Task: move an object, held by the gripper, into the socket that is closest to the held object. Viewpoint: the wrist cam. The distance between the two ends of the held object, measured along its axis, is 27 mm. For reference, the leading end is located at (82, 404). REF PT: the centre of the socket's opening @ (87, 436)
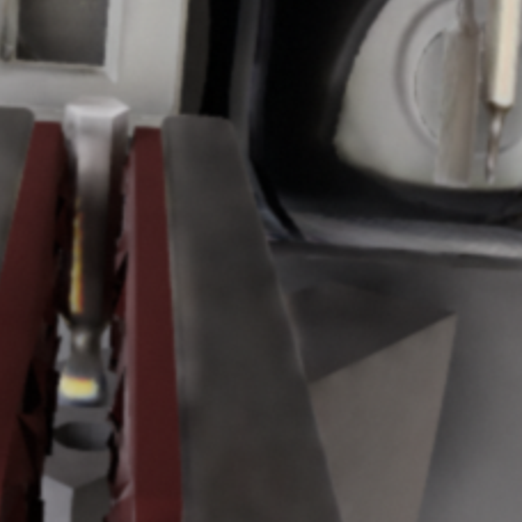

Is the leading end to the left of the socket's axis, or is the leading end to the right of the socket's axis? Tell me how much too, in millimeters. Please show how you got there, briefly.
Leading end at (82, 404), socket at (87, 436)
Gap along the axis ≈ 3.1 mm
Pushed straight in, it lands at (80, 437)
Its miss has a component of 6.6 px to the left
Scale that way ≈ 11.47 px/mm
Offset = 6.6 / 11.47 = 0.6 mm
=> Left, 0.6 mm

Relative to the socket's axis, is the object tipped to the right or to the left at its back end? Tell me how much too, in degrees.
Left, 1°

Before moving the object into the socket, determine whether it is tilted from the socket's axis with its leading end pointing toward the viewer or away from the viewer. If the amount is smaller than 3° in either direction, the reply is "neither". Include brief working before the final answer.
If it were straight, the object would be seen about 68° from end-on
It's seen about 51° from end-on
Its back end leans 68 - 51 = 17° toward the viewer, so its leading end points away from the viewer
=> Away

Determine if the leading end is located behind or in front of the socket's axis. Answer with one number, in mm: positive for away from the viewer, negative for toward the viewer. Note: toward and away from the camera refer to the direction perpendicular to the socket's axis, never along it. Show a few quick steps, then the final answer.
Leading end at (82, 404), socket at (87, 436)
Gap along the axis ≈ 3.1 mm
Pushed straight in, it lands at (80, 437)
Its miss has a component of 2.0 px toward the viewer
Scale that way ≈ 4.64 px/mm
Offset = 2.0 / 4.64 = 0.4 mm
=> -0.4
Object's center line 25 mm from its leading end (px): (96, 134)
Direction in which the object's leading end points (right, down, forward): [-0.03, 0.88, 0.48]
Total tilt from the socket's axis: 17°
